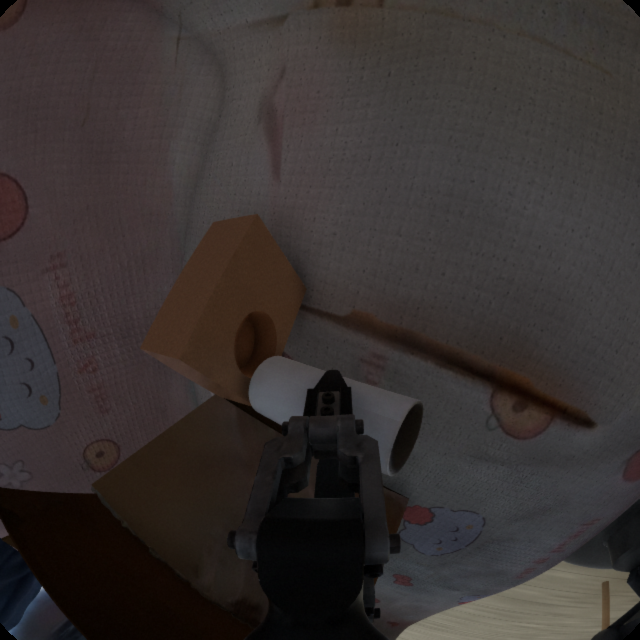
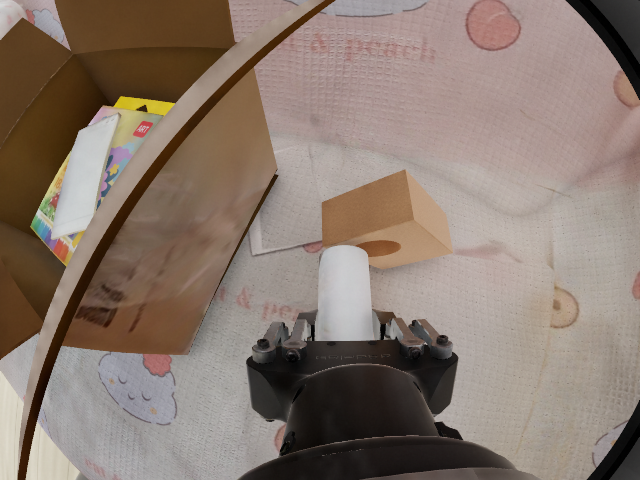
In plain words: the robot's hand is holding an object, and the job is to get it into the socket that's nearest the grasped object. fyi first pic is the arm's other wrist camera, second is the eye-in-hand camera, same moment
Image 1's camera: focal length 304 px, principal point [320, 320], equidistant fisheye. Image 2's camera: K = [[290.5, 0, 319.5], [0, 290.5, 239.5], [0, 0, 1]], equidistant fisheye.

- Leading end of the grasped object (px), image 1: [272, 385]
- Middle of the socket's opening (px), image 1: [257, 344]
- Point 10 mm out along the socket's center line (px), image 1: [269, 346]
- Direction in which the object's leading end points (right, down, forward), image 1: [-0.78, -0.16, 0.61]
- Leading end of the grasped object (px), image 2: [343, 258]
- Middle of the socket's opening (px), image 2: [376, 249]
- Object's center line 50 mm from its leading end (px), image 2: [344, 313]
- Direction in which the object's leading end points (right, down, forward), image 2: [0.01, -0.84, 0.54]
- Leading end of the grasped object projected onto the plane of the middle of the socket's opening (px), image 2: [343, 249]
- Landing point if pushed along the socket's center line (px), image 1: [263, 383]

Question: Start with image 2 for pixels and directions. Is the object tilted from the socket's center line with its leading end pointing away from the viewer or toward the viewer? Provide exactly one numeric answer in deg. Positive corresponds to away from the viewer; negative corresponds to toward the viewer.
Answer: 12.2

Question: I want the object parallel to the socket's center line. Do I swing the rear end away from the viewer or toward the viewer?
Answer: Away

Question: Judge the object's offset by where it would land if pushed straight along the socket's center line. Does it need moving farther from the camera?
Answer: Yes.

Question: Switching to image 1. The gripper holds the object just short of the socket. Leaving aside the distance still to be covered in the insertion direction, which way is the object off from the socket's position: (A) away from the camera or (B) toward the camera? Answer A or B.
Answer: A

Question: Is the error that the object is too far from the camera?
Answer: Yes
